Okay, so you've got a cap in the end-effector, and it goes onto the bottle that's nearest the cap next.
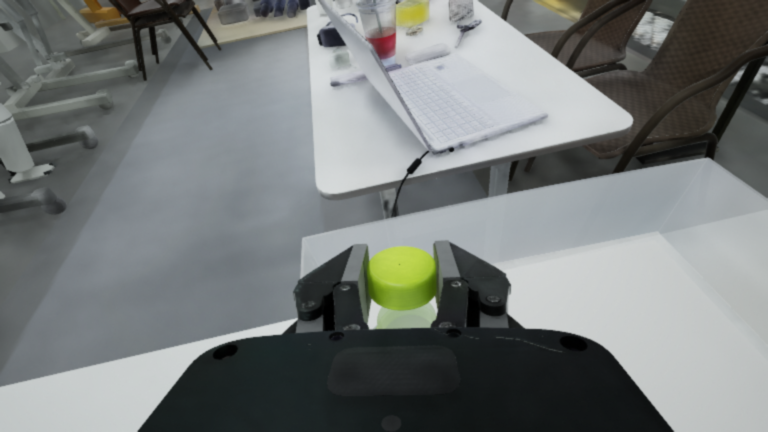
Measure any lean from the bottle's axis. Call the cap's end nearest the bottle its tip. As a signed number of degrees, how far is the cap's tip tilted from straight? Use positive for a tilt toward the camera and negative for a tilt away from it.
+15°
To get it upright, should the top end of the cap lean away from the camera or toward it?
toward
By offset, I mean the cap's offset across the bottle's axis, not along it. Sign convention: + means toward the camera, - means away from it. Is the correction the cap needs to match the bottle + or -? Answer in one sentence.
The correction is +.
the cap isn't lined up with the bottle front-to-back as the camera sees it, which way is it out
back, away from the camera
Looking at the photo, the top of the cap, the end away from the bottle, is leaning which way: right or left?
right
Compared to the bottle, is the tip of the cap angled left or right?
Left.
